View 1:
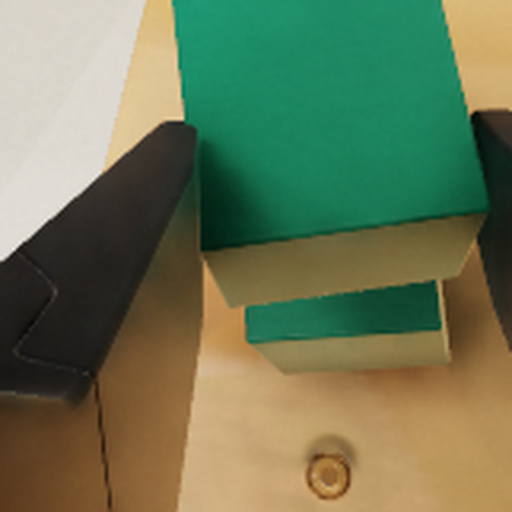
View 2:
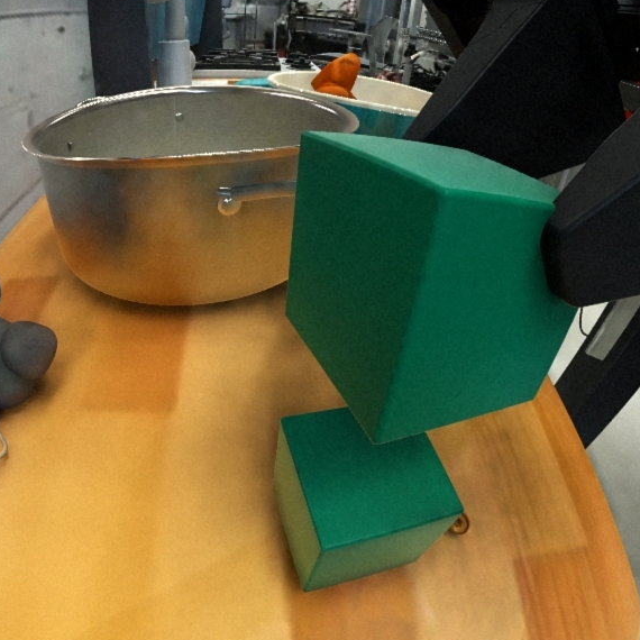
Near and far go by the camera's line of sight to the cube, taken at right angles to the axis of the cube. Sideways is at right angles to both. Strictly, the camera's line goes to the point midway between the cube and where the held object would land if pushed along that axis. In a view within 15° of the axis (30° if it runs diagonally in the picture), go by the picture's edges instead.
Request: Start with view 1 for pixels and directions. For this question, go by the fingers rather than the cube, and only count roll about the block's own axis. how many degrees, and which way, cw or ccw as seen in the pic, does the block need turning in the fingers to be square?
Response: 5° cw
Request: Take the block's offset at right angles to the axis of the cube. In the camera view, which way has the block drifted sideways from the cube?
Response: To the right
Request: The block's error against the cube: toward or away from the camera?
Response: Toward
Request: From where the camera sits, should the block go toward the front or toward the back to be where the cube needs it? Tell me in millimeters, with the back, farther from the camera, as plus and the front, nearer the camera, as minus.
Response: +1.1 mm
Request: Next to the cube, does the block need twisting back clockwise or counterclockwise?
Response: clockwise
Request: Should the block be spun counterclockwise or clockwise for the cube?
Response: Clockwise
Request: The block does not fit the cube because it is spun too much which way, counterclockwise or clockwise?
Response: counterclockwise
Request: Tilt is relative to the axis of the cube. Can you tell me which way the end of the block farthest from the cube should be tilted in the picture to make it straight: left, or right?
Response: Left
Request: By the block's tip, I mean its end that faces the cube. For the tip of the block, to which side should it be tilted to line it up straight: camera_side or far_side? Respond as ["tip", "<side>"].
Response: ["tip", "camera_side"]
